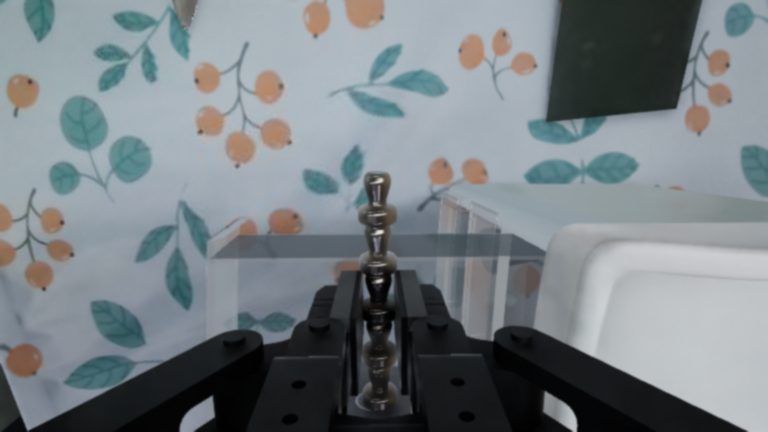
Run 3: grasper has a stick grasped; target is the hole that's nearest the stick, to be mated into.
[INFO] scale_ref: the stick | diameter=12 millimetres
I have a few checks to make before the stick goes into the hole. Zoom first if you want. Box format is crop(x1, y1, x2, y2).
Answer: crop(310, 232, 510, 432)
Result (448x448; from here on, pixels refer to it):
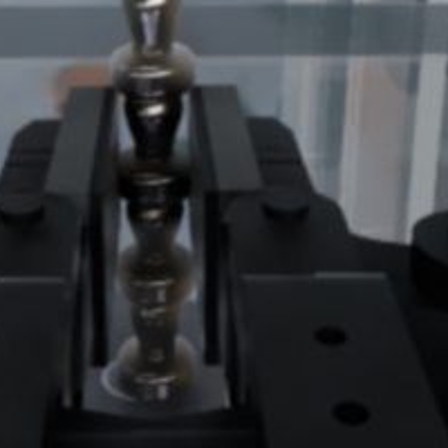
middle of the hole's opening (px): (147, 376)
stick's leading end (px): (157, 383)
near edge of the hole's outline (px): (147, 398)
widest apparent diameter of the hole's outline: 81 px
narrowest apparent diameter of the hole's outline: 43 px
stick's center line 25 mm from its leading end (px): (155, 232)
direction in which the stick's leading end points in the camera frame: [0.01, 0.97, 0.24]
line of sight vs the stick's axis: 54.6°
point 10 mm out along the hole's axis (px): (146, 315)
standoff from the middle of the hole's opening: 2 mm
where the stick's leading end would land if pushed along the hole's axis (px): (157, 394)
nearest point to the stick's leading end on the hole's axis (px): (146, 365)

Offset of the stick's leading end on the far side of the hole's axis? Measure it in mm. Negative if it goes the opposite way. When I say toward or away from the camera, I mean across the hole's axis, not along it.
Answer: -5

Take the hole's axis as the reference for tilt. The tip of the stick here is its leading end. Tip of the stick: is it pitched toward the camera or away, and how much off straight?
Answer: Away, 5.7°
